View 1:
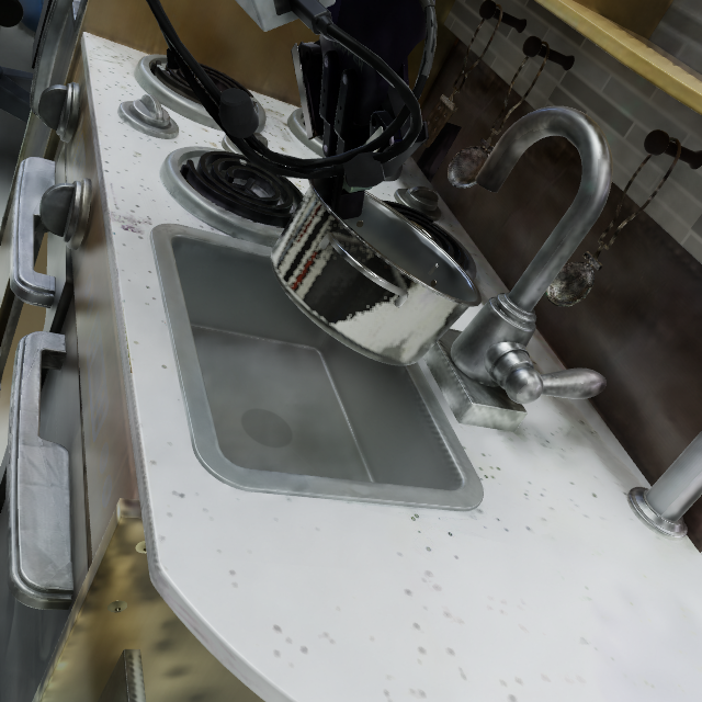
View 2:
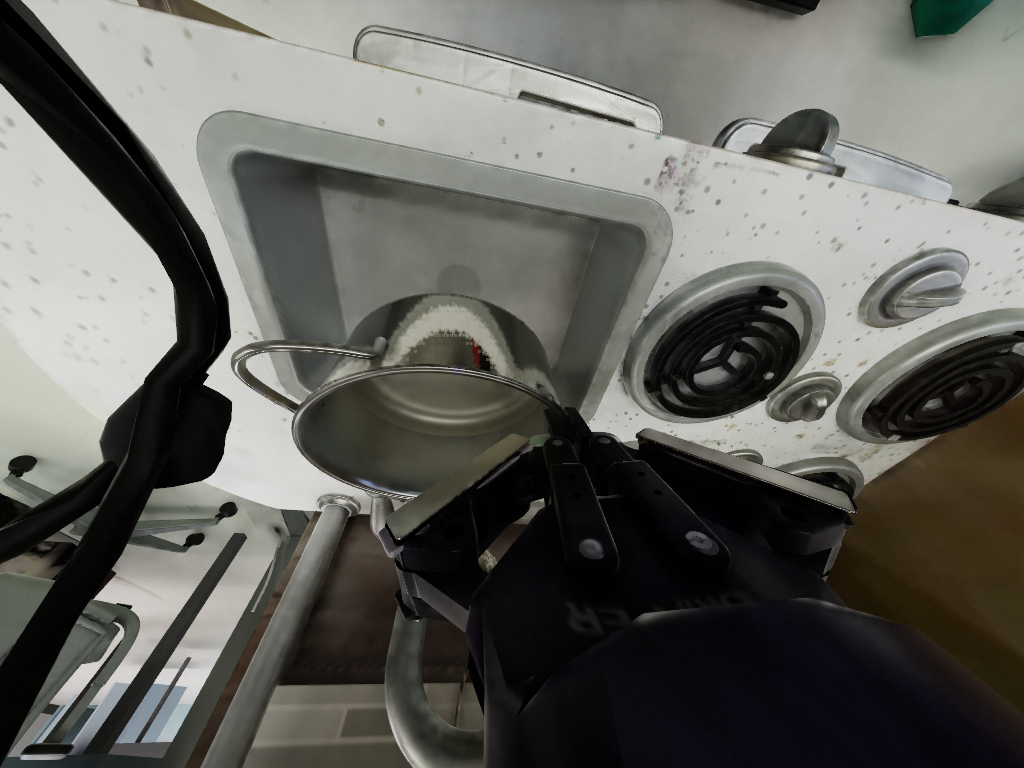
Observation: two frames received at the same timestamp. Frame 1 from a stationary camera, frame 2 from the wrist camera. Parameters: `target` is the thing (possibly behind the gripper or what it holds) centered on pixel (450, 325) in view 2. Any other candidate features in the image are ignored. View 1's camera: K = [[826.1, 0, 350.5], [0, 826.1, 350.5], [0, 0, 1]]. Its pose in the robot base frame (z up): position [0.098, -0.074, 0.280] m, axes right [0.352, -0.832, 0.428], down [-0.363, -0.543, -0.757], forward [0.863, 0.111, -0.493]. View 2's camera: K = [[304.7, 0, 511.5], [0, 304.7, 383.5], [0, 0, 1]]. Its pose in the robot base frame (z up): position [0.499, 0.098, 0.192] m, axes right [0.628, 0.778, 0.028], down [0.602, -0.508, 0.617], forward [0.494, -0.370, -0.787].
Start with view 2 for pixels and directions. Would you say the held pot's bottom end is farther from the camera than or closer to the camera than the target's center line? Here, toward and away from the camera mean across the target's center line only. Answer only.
farther

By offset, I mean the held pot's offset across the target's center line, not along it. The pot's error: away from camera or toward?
Away from the camera.

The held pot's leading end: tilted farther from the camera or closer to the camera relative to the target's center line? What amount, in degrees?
11° closer

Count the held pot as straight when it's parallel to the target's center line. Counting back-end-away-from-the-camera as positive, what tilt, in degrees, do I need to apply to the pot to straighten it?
-11 degrees

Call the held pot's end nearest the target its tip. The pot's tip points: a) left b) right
a

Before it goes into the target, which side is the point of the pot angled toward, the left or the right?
It's angled toward the left.

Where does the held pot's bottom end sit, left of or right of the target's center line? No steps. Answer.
right

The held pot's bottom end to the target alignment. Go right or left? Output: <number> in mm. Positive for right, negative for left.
-7.7

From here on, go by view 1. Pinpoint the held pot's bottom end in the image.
(341, 311)

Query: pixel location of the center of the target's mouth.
(307, 351)

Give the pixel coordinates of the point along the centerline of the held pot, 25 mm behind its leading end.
(363, 281)

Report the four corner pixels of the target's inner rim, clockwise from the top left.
(167, 230), (361, 278), (472, 492), (224, 465)

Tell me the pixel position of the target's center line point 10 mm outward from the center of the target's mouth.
(314, 339)

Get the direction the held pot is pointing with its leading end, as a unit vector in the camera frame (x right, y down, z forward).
[-0.57, 0.74, 0.34]

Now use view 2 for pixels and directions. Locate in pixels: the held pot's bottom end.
(452, 366)

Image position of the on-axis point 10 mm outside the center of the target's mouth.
(448, 332)

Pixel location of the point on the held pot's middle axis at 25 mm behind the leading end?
(449, 398)

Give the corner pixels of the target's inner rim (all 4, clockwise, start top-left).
(219, 143), (656, 228), (574, 423), (301, 395)

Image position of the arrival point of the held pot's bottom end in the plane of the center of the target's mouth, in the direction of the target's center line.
(458, 341)

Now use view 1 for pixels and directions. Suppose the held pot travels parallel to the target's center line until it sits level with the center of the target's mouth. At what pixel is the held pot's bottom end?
(321, 348)

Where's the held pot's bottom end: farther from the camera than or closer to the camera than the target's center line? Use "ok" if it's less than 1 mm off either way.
farther
